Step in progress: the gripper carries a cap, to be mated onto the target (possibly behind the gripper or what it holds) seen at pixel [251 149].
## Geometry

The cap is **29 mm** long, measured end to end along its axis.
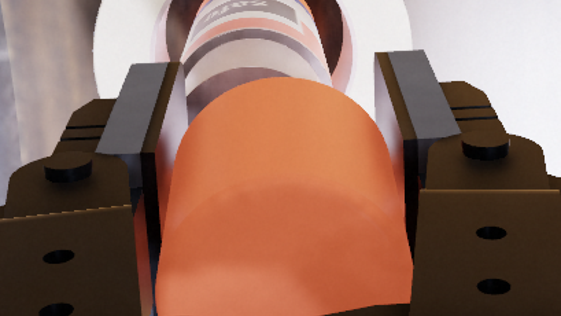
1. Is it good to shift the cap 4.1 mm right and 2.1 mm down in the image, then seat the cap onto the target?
No. That move goes the wrong way. Tilt the cap's tail end 9 degrees up in the image, pivoting on its leading end. Move the cap 4.1 mm left and 2.1 mm down in the image. Then push it straight on.
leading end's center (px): (283, 179)
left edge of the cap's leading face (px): (173, 181)
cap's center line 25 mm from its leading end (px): (285, 281)
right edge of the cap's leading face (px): (392, 177)
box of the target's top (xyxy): [166, 65, 336, 231]
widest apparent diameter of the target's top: 170 px
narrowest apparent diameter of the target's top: 164 px
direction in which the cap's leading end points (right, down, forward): [-0.06, -0.29, 0.95]

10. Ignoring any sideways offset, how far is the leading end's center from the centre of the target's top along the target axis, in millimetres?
Hard to tell when looking along the axis: probably 9 to 28 mm. A side view would help.
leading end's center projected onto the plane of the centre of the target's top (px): (280, 134)
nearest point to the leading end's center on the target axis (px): (250, 196)
